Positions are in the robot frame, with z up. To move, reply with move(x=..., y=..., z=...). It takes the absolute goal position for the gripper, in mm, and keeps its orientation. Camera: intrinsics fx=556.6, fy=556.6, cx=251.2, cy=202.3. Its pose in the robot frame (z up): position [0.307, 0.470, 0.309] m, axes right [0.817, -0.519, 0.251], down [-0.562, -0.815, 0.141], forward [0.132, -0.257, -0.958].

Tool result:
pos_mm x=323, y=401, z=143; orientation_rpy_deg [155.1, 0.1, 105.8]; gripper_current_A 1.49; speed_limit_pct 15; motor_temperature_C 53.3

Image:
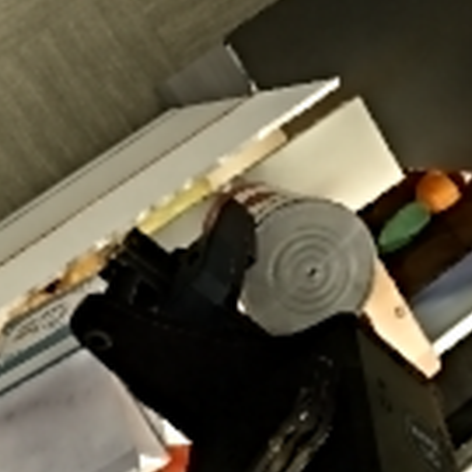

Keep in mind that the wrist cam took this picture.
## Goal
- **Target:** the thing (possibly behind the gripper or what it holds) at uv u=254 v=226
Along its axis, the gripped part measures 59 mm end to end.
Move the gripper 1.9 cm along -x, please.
move(x=304, y=401, z=143)
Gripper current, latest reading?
1.49 A
